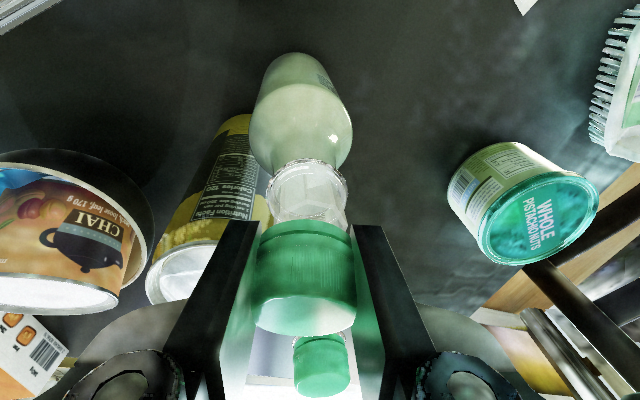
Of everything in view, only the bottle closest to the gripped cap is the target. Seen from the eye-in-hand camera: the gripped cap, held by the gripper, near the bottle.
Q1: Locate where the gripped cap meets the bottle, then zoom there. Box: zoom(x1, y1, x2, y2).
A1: zoom(180, 140, 390, 350)
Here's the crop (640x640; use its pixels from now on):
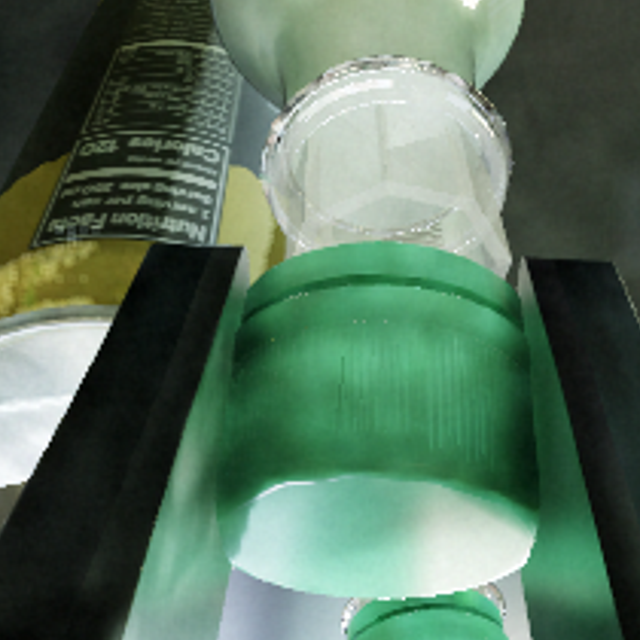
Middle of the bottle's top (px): (398, 275)
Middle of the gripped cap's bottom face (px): (383, 331)
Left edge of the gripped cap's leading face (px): (237, 333)
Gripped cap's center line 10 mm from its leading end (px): (379, 439)
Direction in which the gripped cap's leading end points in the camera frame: [0.00, -0.73, 0.68]
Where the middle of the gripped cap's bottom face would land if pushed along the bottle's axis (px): (379, 279)

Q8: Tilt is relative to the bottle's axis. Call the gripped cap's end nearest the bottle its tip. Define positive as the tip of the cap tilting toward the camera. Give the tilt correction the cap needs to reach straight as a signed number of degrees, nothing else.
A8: -12.6

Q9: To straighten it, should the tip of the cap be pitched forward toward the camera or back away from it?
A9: The tip should be pitched back away from the camera.

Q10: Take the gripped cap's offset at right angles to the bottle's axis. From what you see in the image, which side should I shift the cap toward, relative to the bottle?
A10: The right

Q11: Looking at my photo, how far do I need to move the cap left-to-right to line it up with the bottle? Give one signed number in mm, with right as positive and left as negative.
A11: +1.7 mm
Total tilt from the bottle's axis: 13.8 deg
